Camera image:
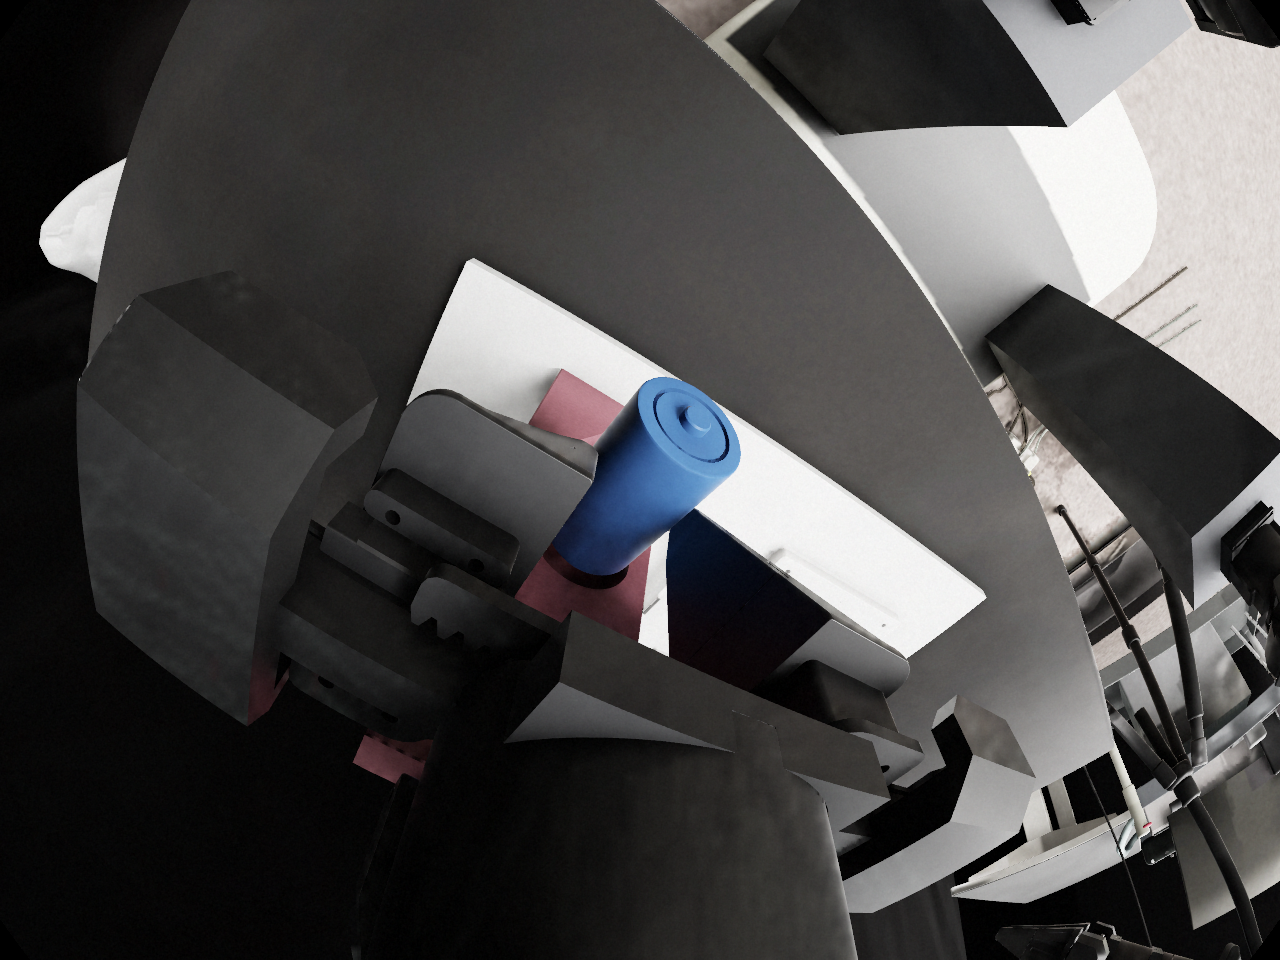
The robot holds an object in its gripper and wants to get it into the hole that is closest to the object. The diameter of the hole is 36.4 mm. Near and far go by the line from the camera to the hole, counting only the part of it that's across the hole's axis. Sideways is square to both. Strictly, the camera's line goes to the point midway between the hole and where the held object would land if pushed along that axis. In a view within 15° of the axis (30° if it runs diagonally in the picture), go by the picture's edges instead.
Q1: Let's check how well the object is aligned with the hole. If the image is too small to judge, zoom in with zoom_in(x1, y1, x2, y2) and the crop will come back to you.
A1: zoom_in(380, 310, 760, 690)
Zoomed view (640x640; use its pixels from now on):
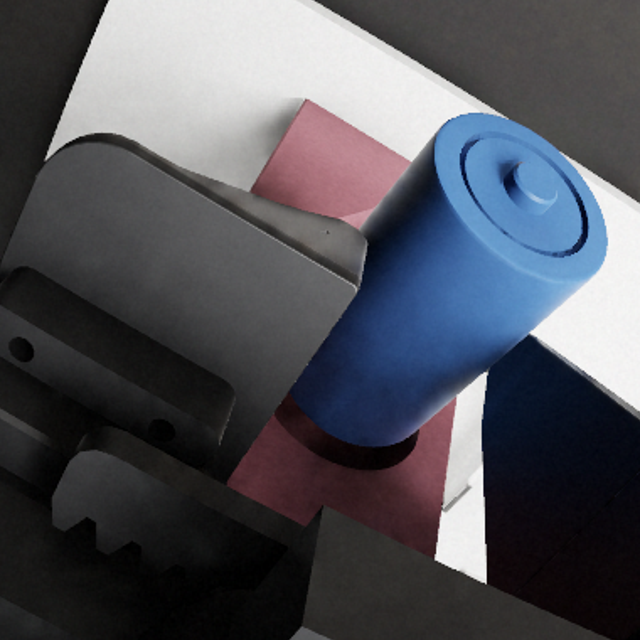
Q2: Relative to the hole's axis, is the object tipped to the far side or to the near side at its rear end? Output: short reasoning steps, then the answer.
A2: If it were straight, the object would be seen about 51° from end-on
It's seen about 41° from end-on
Its rear end leans 51 - 41 = 10° to the near side, so its leading end points to the far side
Answer: near side
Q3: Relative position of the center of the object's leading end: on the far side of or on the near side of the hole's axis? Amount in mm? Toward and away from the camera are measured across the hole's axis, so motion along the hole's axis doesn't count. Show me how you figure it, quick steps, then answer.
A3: Leading end at (354, 371), hole at (341, 392)
Gap along the axis ≈ 4.1 mm
Pushed straight in, it lands at (344, 383)
Its miss has a component of 8.9 px to the far side
Scale that way ≈ 3.24 px/mm
Offset = 8.9 / 3.24 = 2.7 mm
Answer: far side, 2.7 mm
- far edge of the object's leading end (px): (392, 324)
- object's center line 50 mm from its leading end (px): (499, 220)
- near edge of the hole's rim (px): (300, 443)
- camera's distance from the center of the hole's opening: 17.8 cm
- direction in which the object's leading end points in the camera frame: [-0.52, 0.54, 0.66]
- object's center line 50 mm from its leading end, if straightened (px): (500, 187)
